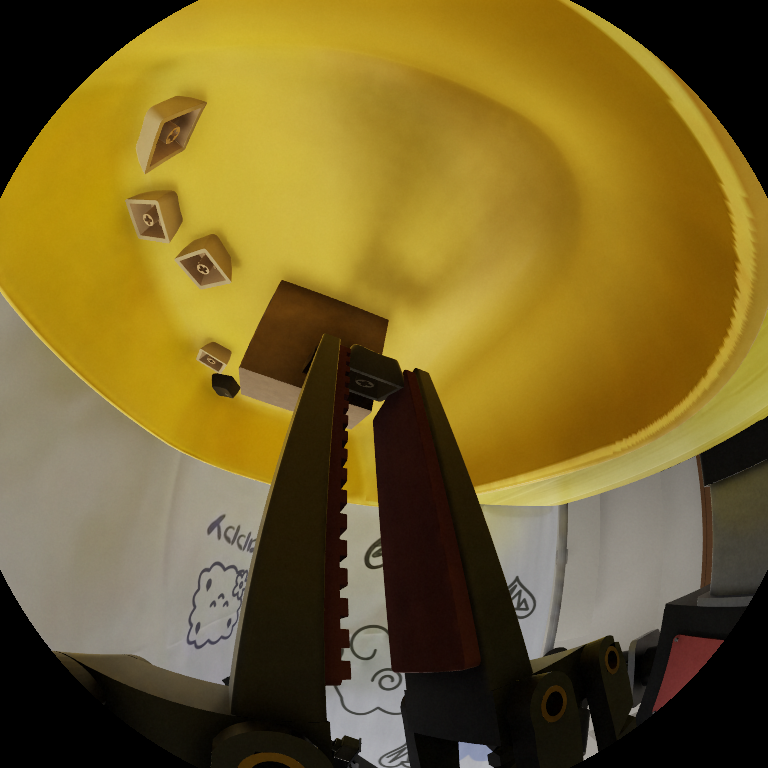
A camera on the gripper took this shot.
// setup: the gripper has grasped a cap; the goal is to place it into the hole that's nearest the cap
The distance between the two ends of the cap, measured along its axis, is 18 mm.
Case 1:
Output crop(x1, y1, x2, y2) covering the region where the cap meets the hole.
crop(250, 280, 430, 460)
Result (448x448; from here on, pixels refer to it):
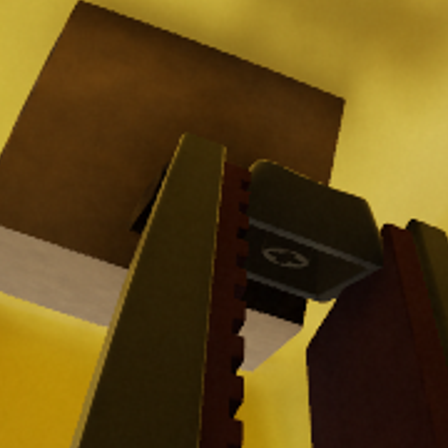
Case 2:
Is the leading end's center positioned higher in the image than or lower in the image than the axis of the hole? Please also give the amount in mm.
4.8 mm lower
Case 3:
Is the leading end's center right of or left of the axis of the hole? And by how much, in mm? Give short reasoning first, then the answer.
Leading end at x=267, y=246, hole at x=209, y=215
Gap along the axis ≈ 3.8 mm
Pushed straight in, it lands at x=258, y=258
Its miss has a component of 51.4 px right
Scale that way ≈ 7.51 px/mm
Offset = 51.4 / 7.51 = 6.8 mm
Final answer: 6.8 mm right
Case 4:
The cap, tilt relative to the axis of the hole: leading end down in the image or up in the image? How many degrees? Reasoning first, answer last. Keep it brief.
Leading end at x=267, y=246
10 mm back along its center line: x=295, y=225
If it were straight, that would be at x=296, y=210
The difference has a component of 13.8 px down in the image
At about 7.82 px/mm, that's 13.8 / 7.82 = 1.8 mm
Its rear end leans asin(1.8 / 10) = 10° that way, so its leading end points up in the image
Final answer: 10 degrees up
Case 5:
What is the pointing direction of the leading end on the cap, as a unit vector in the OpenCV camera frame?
[-0.40, 0.22, 0.89]
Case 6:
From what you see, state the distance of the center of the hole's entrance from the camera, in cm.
9.5 cm
